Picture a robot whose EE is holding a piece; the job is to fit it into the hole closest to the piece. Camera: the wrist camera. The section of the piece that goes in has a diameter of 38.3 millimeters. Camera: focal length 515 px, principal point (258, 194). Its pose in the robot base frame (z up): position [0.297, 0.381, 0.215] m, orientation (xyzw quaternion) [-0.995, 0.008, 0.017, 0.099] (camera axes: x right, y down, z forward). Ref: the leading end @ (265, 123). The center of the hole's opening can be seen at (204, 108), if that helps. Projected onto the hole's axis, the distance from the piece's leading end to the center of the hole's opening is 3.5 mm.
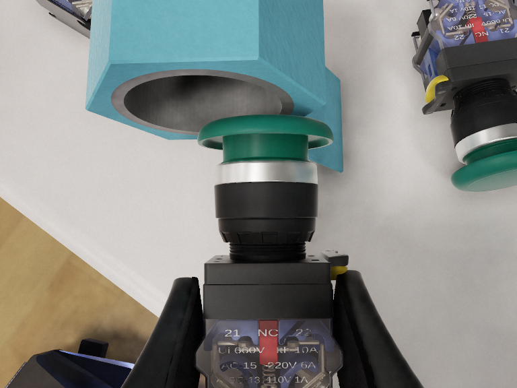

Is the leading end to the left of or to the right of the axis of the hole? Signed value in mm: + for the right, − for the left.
17.2
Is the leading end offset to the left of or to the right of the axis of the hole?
Right
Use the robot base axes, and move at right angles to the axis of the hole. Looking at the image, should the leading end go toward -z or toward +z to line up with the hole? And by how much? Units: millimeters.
+z, 3.1 mm
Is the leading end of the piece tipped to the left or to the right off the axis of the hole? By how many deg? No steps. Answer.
Left, 1°
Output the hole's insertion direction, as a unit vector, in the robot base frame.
[0.01, 1.00, 0.00]
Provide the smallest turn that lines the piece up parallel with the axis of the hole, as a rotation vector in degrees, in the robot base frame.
[-9, 0, 0]
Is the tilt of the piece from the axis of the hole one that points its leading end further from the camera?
No
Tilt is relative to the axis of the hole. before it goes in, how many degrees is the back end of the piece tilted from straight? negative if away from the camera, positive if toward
-9°
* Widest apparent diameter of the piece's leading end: 124 px
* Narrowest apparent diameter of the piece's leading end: 22 px
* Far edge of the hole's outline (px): (207, 132)
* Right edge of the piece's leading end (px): (326, 122)
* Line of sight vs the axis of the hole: 69°
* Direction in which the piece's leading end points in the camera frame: [-0.01, -1.00, 0.04]
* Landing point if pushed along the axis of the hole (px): (264, 111)
